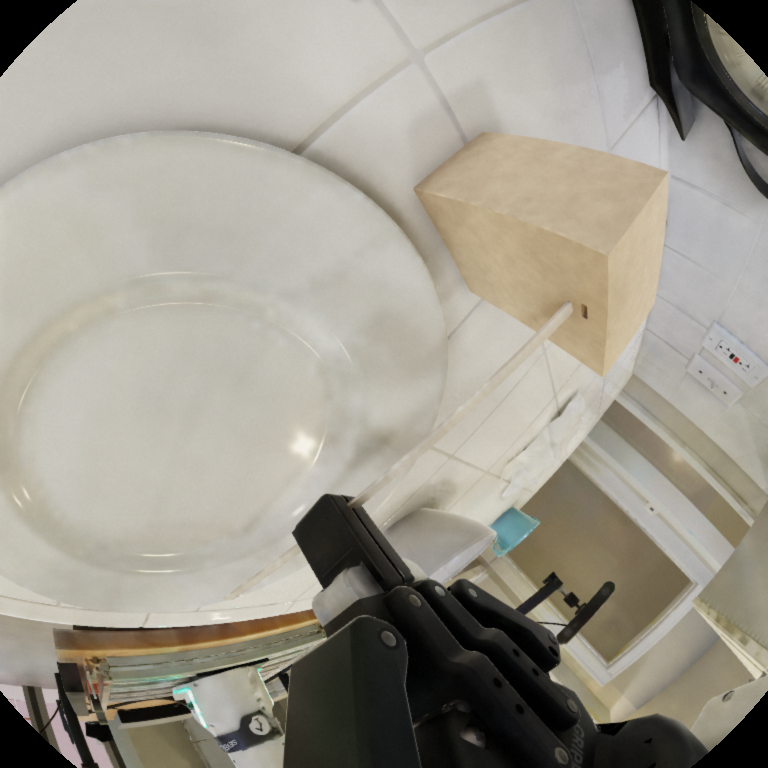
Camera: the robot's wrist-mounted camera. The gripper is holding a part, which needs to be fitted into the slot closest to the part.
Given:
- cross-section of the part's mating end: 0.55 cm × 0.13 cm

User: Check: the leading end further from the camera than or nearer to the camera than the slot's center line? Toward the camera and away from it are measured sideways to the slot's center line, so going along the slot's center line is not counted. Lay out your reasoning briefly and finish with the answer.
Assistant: Leading end at (570, 305), slot at (584, 311)
Gap along the axis ≈ 0.8 mm
Pushed straight in, it lands at (572, 304)
Its miss has a component of 2.5 px further from the camera
Scale that way ≈ 1.58 px/mm
Offset = 2.5 / 1.58 = 1.6 mm
Answer: Further
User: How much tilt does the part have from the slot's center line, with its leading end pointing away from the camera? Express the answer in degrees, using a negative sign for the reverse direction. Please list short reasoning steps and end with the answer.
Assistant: If it were straight, the part would be seen about 63° from end-on
It's seen about 70° from end-on
Its tail end leans 70 - 63 = 7° further from the camera, so its leading end points nearer to the camera
Answer: -7
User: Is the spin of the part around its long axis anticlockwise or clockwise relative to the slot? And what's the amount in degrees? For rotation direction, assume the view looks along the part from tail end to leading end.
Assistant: 1° anticlockwise
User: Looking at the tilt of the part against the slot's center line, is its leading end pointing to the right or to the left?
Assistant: Right
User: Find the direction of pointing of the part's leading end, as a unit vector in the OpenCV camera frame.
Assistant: [0.70, -0.68, -0.21]
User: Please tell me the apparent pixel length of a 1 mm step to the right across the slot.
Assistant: 3.5
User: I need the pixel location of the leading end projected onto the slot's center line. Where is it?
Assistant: (582, 313)
